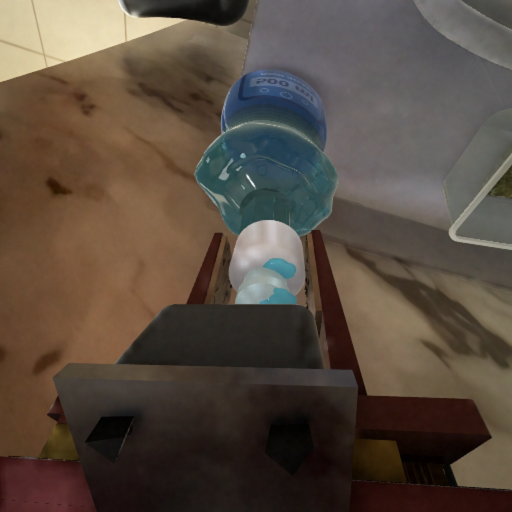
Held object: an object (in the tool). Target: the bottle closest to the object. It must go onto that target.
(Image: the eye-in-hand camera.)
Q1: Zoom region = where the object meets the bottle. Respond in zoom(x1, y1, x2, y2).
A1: zoom(180, 190, 330, 340)
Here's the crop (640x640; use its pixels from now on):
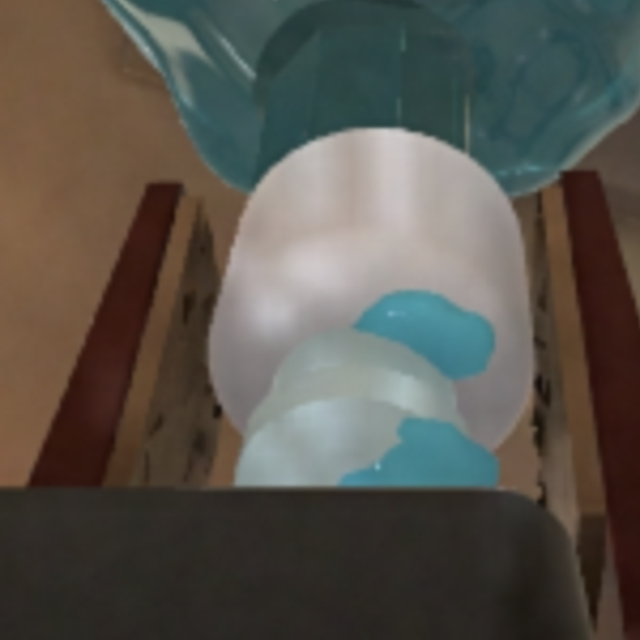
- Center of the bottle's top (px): (362, 214)
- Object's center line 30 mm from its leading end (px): (364, 433)
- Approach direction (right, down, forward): [0.08, -0.70, 0.71]
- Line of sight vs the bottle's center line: 42 degrees
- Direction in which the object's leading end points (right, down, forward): [0.08, -0.51, 0.86]
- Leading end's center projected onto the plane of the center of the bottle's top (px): (381, 214)
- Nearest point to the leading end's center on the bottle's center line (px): (358, 260)

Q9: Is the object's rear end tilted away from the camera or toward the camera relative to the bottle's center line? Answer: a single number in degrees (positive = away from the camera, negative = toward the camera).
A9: -14
